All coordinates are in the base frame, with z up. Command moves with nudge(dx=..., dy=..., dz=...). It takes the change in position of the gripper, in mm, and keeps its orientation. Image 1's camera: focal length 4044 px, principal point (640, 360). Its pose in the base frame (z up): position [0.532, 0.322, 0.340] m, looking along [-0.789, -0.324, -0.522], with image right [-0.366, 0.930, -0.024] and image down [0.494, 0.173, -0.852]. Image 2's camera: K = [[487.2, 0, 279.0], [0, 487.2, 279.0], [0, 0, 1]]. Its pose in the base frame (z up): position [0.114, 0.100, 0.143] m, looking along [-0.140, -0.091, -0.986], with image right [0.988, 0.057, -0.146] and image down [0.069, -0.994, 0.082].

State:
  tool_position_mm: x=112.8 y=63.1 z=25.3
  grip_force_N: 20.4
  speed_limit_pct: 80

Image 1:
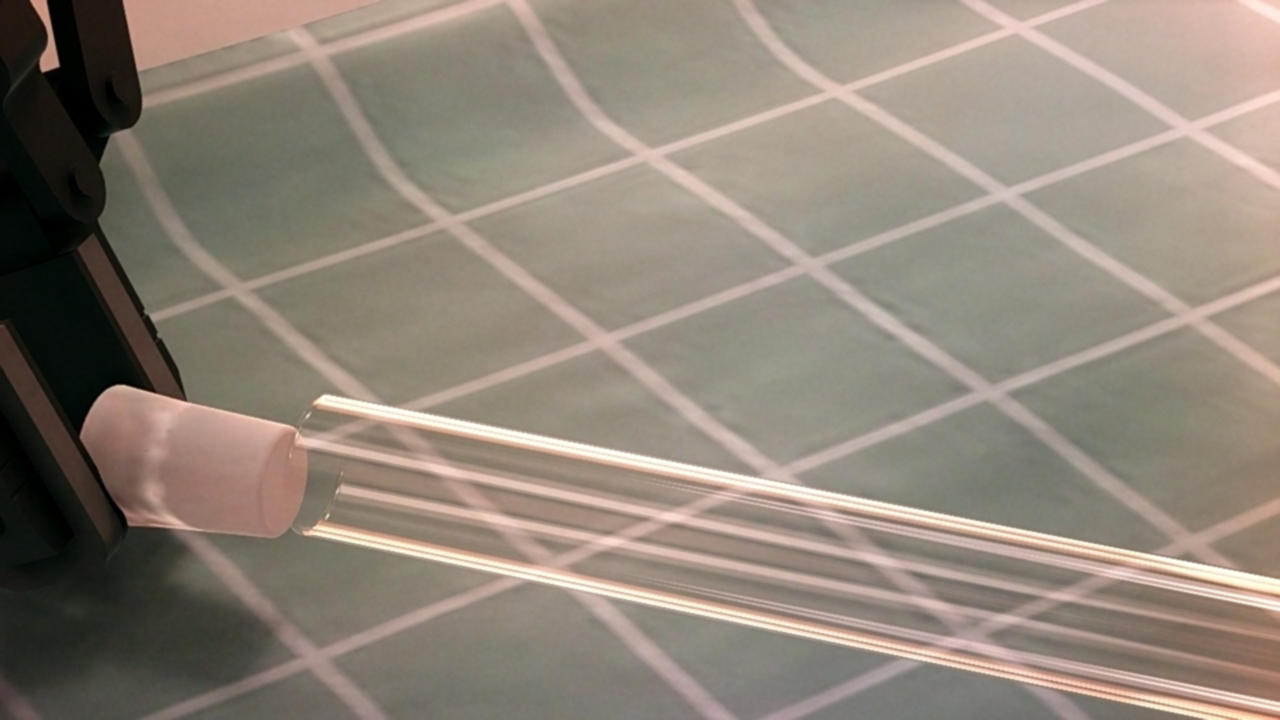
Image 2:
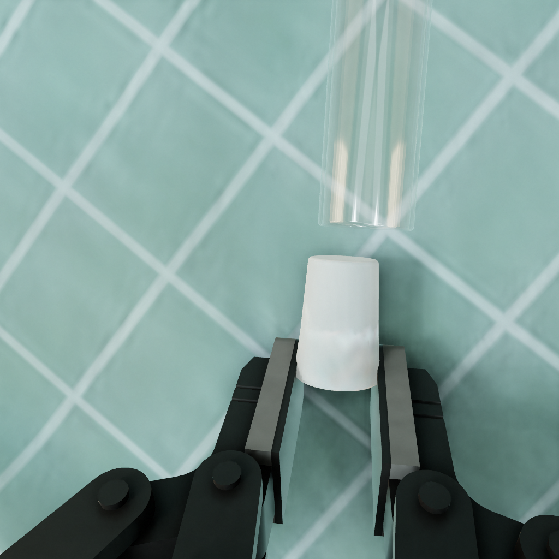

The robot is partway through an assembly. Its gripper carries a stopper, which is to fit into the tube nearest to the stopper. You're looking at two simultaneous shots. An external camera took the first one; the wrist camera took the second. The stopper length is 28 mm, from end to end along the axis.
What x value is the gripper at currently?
112.8 mm
